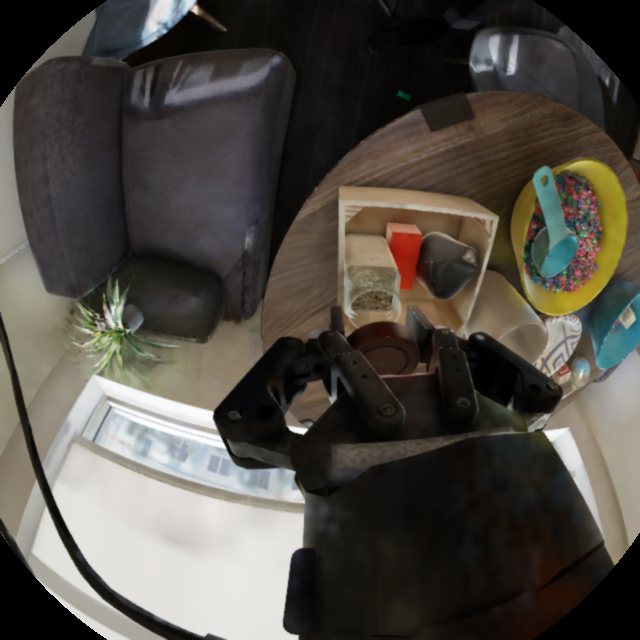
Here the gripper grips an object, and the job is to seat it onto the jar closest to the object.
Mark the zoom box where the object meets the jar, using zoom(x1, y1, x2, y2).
zoom(310, 270, 450, 410)
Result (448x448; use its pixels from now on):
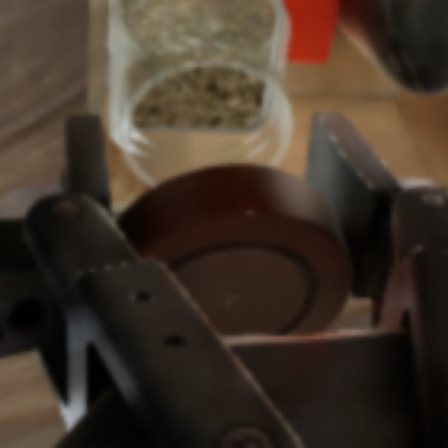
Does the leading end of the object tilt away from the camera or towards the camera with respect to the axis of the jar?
Towards
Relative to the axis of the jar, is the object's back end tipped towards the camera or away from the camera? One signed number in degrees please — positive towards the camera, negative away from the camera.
-3
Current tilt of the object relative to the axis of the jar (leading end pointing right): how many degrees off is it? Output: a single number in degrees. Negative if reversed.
-2
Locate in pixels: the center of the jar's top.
(206, 133)
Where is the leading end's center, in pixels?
(221, 252)
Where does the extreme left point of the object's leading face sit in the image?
(105, 273)
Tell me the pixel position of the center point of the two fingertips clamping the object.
(203, 148)
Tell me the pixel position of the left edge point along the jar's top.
(120, 148)
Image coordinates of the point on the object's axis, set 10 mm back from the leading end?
(229, 293)
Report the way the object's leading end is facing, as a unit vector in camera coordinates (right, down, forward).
[0.02, -0.65, 0.76]
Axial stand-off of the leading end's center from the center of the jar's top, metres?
0.0374 m
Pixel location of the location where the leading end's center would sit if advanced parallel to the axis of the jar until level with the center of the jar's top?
(203, 132)
